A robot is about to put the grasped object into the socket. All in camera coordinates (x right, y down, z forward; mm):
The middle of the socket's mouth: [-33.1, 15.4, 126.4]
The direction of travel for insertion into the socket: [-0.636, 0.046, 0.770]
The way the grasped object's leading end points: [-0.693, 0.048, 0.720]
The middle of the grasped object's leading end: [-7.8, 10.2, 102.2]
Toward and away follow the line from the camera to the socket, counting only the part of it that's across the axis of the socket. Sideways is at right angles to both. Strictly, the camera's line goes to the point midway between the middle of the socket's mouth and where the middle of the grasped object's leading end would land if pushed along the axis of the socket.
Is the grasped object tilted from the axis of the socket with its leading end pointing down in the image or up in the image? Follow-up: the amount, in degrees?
down, 1°
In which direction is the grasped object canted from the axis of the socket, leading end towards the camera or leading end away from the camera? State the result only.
towards
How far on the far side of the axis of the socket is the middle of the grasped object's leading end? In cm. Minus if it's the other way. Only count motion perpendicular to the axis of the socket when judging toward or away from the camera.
0.4
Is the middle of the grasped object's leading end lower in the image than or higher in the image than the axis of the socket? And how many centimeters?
higher, 0.4 cm
